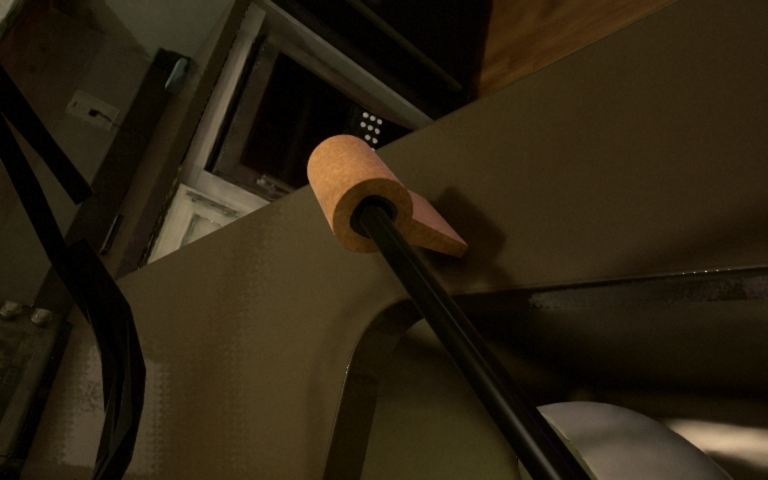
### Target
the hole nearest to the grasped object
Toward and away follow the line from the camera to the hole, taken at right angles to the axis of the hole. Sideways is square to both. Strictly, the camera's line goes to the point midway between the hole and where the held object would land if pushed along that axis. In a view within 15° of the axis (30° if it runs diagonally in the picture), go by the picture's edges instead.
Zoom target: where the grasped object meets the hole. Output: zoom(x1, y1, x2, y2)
zoom(330, 160, 430, 260)
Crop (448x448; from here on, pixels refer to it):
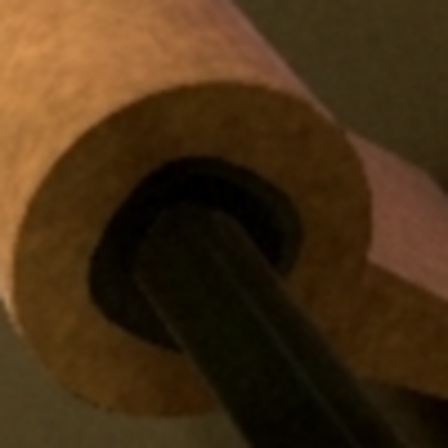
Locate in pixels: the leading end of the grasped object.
(183, 246)
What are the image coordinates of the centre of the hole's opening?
(196, 256)
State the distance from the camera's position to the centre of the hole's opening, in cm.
15.5 cm
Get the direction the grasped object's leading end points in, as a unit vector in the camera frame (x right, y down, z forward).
[-0.36, -0.51, 0.78]
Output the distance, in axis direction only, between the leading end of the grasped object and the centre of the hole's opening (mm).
3.4 mm
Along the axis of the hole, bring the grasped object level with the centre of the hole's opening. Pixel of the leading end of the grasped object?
(169, 225)
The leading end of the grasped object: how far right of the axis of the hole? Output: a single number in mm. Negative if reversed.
-0.4
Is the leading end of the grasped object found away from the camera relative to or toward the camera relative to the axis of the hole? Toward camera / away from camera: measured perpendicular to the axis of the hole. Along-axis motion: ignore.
Toward
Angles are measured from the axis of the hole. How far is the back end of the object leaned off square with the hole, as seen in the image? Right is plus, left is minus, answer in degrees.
2°
